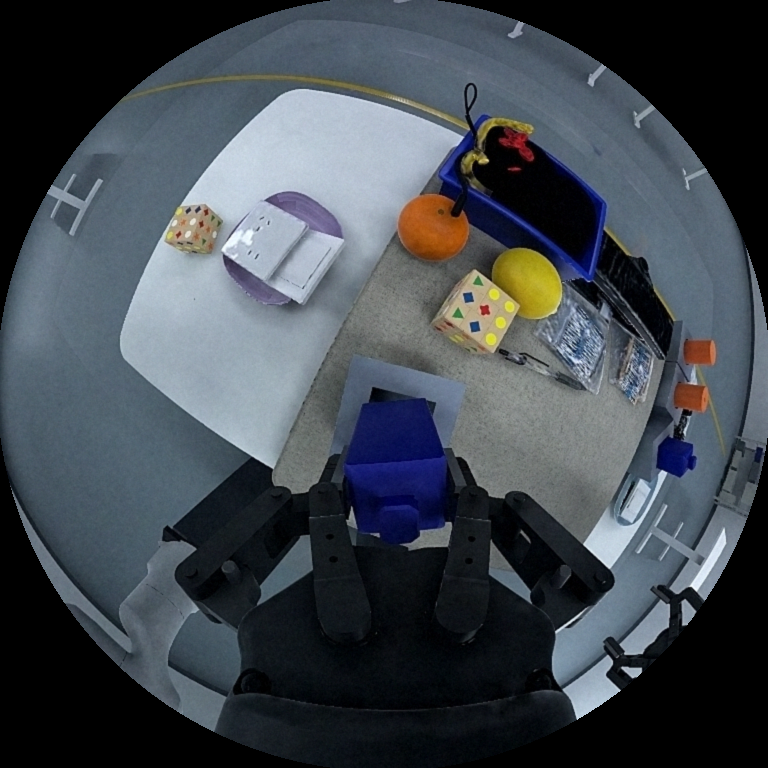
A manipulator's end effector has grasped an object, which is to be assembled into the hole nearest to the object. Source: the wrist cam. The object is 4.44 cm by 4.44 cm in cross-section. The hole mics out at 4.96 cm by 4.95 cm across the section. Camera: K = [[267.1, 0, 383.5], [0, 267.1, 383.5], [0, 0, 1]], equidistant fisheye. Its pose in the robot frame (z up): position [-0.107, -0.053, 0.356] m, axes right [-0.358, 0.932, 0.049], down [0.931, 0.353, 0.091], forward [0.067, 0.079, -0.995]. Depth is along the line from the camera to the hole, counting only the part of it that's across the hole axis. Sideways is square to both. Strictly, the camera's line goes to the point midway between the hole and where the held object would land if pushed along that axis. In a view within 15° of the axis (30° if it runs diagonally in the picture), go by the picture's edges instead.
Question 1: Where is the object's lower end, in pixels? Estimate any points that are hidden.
(396, 429)
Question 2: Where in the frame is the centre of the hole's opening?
(396, 426)
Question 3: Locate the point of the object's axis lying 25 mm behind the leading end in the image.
(397, 446)
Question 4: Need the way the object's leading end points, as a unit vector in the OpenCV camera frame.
[0.03, -0.27, 0.96]
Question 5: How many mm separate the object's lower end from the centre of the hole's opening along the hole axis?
Can't tell exactly at this size: probably 0 to 14 mm. A closer look would help.
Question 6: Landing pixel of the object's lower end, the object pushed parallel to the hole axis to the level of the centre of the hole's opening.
(395, 426)
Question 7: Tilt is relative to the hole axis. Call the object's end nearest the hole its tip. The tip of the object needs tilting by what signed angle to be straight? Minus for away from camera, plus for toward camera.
-8°
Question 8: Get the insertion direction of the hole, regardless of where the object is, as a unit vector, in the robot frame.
[0.00, 0.00, -1.00]
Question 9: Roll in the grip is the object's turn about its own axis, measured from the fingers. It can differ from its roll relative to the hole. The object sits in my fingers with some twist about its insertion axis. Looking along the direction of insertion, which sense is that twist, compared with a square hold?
Counterclockwise
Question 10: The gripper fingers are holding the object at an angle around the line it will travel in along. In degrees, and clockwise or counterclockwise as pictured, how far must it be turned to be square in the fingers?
7 degrees, clockwise
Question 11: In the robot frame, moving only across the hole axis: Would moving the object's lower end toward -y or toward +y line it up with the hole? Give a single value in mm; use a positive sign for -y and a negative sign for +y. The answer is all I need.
-0.6
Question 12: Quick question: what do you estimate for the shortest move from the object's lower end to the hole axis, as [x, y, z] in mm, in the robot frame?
[-0.2, 0.6, 0.0]
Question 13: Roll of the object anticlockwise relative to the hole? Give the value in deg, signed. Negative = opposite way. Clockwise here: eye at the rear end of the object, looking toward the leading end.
21
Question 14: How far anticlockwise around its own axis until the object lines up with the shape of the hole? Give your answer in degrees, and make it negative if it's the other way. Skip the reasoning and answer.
-21
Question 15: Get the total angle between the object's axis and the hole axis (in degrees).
12
